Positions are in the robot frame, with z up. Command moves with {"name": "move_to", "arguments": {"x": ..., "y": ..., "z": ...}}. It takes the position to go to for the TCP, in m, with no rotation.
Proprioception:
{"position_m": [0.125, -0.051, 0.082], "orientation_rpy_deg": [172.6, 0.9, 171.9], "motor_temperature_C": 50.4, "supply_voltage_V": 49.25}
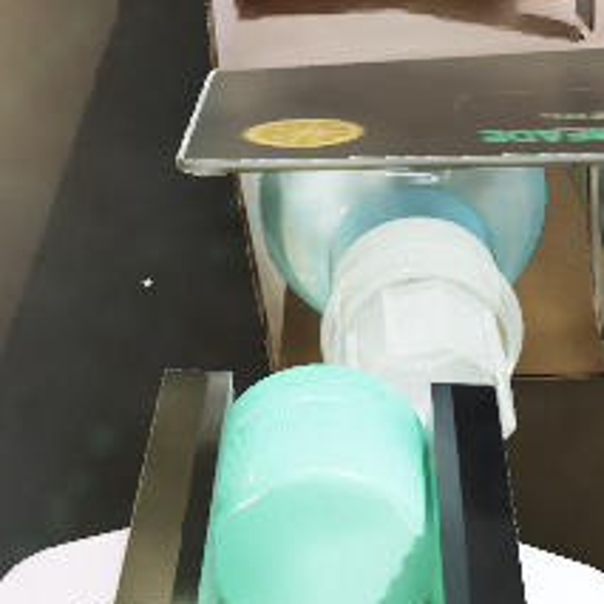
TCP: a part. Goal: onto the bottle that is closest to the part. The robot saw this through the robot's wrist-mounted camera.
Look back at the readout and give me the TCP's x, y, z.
[0.125, -0.051, 0.082]
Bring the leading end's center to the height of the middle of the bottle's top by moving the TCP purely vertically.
{"name": "move_to", "arguments": {"x": 0.125, "y": -0.051, "z": 0.077}}
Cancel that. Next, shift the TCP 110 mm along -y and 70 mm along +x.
{"name": "move_to", "arguments": {"x": 0.195, "y": -0.161, "z": 0.082}}
